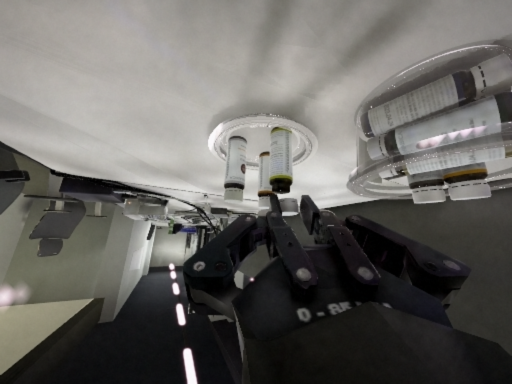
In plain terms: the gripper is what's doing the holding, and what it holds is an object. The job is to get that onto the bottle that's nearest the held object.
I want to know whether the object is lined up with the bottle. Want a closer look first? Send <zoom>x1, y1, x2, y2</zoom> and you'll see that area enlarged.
<zoom>230, 150, 330, 250</zoom>
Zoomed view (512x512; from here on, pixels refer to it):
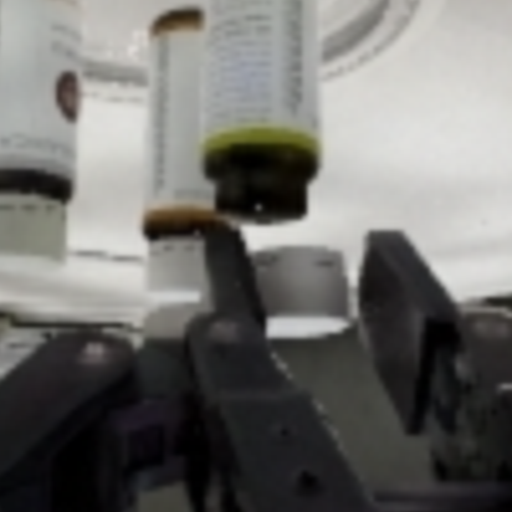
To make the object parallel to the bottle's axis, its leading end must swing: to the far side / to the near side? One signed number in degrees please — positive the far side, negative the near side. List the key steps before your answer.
If it were straight, the object would be seen about 78° from end-on
It's seen about 75° from end-on
Its tail end leans 78 - 75 = 3° to the near side, so its leading end points to the far side
So: -3
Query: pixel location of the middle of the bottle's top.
(260, 213)
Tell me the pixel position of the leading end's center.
(291, 259)
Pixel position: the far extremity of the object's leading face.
(290, 272)
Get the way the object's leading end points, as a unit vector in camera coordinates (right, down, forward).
[0.01, -0.95, 0.31]
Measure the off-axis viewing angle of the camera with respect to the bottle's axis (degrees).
75°
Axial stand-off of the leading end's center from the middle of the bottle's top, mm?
8.9 mm
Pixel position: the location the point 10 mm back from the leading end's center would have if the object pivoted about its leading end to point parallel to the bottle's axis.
(291, 310)
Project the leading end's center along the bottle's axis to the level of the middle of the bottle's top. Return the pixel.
(290, 216)
